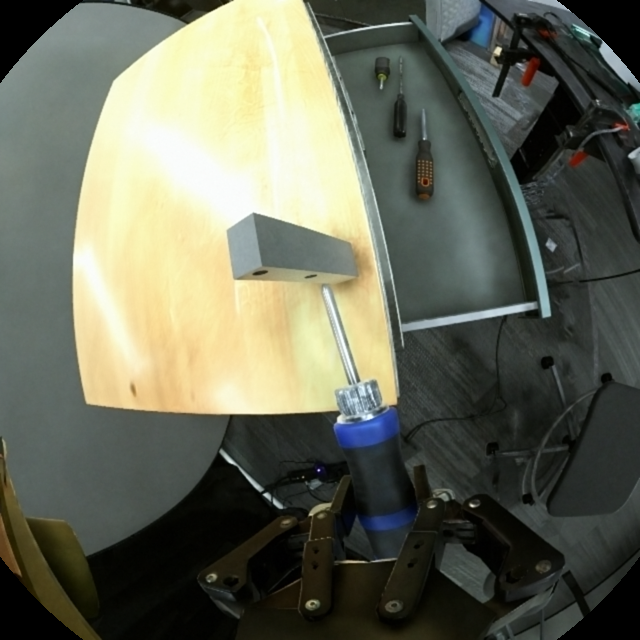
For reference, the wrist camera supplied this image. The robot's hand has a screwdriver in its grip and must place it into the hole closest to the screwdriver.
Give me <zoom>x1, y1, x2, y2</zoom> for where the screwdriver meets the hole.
<zoom>260, 250, 360, 350</zoom>
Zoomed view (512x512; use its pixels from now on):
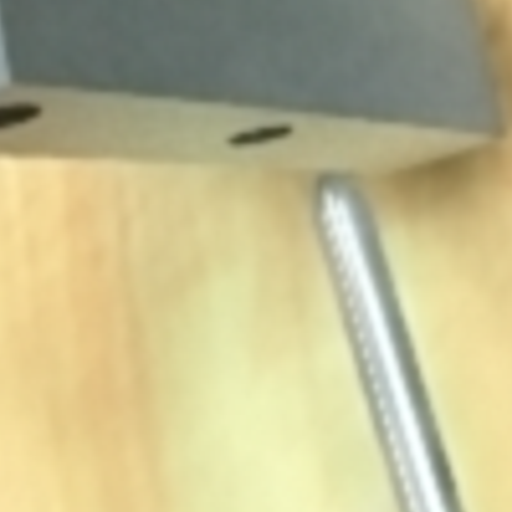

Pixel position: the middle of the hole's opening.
(259, 136)

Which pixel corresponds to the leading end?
(330, 177)

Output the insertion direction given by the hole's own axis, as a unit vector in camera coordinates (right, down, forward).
[-0.21, -0.98, 0.04]

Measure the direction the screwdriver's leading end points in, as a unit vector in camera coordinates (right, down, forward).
[-0.27, -0.95, 0.16]

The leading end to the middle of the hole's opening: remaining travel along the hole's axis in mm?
7.1 mm

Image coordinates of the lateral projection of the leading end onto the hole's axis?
(272, 196)

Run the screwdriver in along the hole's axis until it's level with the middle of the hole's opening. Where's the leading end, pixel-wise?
(316, 115)

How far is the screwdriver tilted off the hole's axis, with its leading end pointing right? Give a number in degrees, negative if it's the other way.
-4

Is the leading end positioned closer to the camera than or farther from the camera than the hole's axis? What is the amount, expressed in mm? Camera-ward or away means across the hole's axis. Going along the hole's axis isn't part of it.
Hard to tell from this view: somewhere between 8.0 mm closer and 4.0 mm farther. I'd look again from closer, or from another side.

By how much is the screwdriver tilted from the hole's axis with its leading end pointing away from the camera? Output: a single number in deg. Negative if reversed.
7
